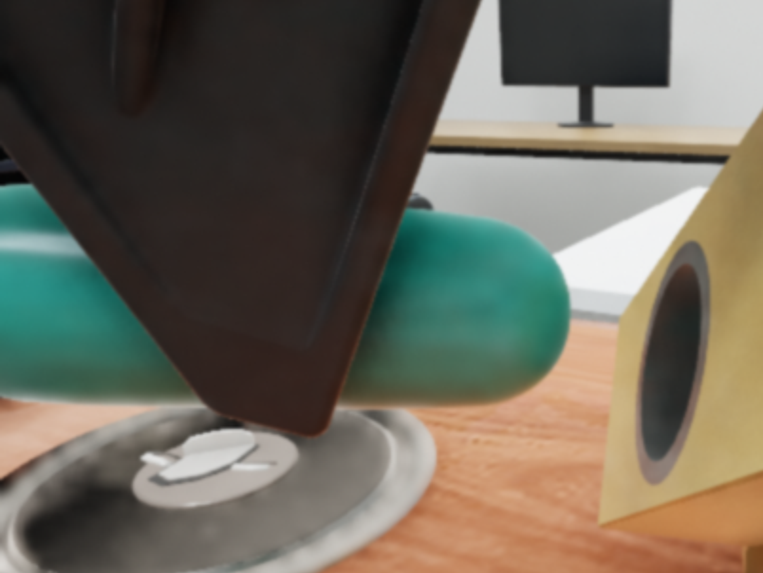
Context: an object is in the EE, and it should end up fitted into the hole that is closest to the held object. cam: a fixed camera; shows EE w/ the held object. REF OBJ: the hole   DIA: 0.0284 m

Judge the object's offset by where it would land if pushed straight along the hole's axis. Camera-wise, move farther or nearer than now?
Farther
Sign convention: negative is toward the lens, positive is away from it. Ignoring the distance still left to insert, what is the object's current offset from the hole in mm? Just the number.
-3.4
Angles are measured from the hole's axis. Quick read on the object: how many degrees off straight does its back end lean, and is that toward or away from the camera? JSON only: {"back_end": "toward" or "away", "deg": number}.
{"back_end": "toward", "deg": 4}
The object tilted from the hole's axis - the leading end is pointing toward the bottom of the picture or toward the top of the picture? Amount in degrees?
8° up
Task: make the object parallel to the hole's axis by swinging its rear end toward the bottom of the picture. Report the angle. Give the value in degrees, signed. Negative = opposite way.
-8
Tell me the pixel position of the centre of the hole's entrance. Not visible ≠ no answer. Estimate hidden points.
(667, 362)
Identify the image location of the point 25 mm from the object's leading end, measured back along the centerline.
(373, 308)
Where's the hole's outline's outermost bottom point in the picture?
(650, 459)
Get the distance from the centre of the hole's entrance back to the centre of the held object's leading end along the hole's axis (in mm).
15.5
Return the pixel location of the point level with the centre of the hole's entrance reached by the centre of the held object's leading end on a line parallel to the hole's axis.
(678, 335)
